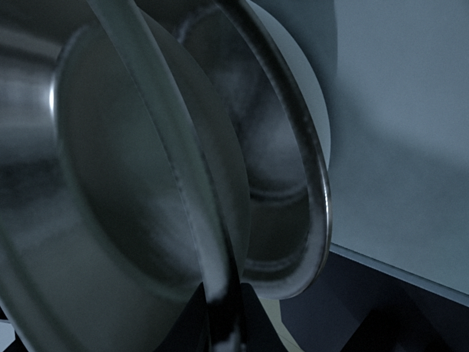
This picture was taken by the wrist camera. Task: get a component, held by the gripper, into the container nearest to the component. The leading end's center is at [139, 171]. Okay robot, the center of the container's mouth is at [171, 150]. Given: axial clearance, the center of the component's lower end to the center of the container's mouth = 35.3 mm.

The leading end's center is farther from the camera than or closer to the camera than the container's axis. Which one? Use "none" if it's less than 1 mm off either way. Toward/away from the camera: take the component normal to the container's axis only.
closer
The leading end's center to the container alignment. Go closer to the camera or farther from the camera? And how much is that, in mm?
24 mm farther
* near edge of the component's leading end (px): [231, 129]
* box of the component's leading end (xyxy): [66, 26, 246, 290]
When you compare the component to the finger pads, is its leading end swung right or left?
right
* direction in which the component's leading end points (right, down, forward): [0.61, -0.31, 0.73]
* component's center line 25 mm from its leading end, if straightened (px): [99, 192]
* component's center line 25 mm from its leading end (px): [100, 185]
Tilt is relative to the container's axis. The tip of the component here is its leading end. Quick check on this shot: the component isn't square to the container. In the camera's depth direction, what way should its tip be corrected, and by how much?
Toward the camera, 16°
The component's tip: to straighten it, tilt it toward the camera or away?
Toward, by 16°.
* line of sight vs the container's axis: 66°
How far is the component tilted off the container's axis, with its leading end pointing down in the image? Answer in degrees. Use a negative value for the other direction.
8
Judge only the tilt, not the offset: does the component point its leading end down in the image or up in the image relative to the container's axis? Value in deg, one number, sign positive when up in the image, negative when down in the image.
-8
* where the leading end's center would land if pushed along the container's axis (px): [186, 145]
